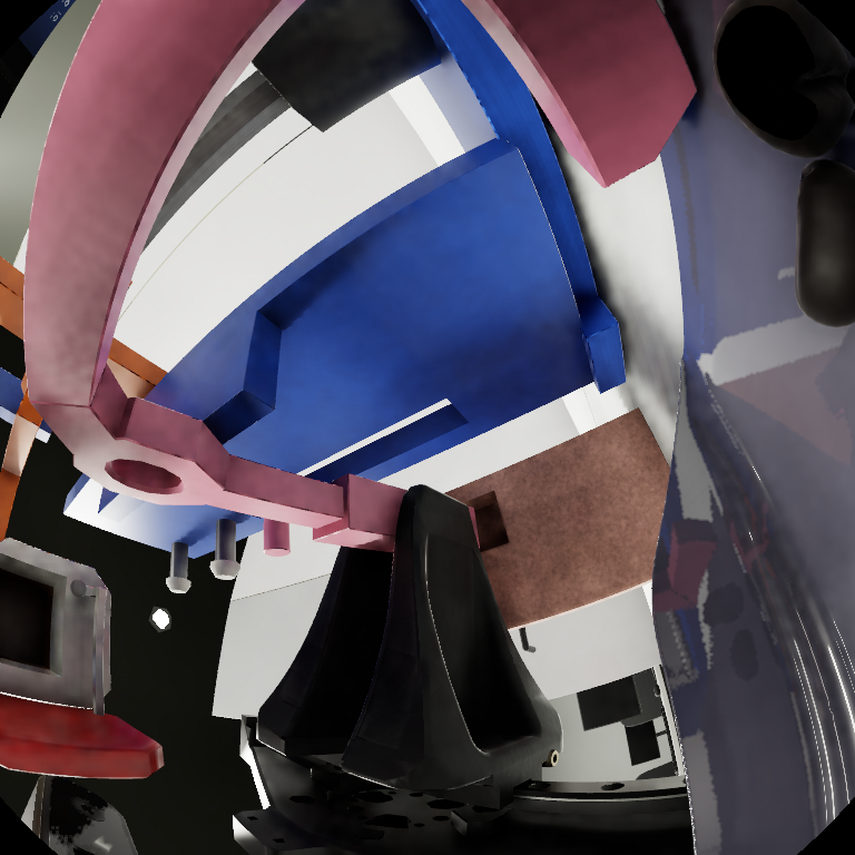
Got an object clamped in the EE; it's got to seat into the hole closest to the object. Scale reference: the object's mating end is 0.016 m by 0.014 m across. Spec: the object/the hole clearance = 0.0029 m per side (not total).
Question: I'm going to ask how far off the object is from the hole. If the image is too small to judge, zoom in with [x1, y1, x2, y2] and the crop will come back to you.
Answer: [270, 400, 530, 660]
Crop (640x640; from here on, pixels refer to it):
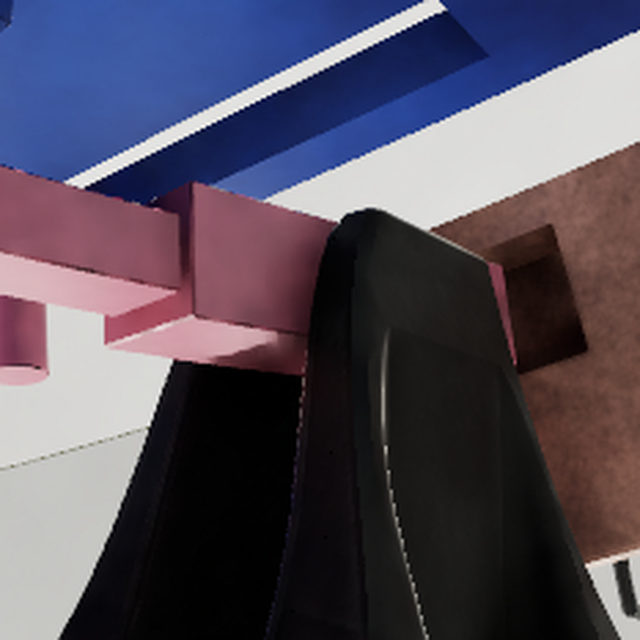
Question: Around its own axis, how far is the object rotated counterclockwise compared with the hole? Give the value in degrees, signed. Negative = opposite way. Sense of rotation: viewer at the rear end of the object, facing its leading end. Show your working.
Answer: Across its leading end, its midline runs from (457,280) to (469,377)
Matched to the hole, that would run from (452,282) to (474,375)
So it's rolled about 7° clockwise
Final answer: -7
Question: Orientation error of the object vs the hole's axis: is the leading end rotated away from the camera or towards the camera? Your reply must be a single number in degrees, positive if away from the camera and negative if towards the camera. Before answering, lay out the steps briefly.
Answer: Leading end at (463,328)
50 mm back along its center line: (160,270)
If it were straight, that would be at (244,225)
The difference has a component of 63.3 px away from the camera
At about 7.47 px/mm, that's 63.3 / 7.47 = 8.5 mm
Its rear end leans asin(8.5 / 50) = 10° that way, so its leading end points towards the camera
Final answer: -10
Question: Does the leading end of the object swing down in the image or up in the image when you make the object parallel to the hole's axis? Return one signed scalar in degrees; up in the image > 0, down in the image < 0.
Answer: -10
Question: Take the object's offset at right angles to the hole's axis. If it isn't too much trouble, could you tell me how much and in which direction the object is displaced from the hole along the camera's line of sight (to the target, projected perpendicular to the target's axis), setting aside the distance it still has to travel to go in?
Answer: 1.6 mm away from the camera
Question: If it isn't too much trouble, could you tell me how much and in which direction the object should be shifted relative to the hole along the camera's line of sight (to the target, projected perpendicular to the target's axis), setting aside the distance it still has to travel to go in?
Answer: 1.6 mm toward the camera
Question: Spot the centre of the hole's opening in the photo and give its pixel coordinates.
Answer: (500,311)
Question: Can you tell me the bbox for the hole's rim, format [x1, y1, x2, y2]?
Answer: [419, 222, 589, 399]
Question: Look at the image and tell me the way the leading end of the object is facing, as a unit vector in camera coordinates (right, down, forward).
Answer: [0.67, 0.30, 0.68]
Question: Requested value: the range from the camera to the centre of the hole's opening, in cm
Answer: 13.7 cm
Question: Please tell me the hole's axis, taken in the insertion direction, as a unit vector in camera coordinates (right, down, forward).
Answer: [0.48, 0.42, 0.77]
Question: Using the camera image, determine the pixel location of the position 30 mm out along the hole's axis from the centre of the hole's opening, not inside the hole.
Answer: (400,258)
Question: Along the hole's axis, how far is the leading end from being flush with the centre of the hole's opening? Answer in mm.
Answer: 4.8 mm
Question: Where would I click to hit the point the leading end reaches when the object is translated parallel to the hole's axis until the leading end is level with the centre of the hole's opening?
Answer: (477,334)
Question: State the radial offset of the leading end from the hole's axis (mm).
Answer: 4.7
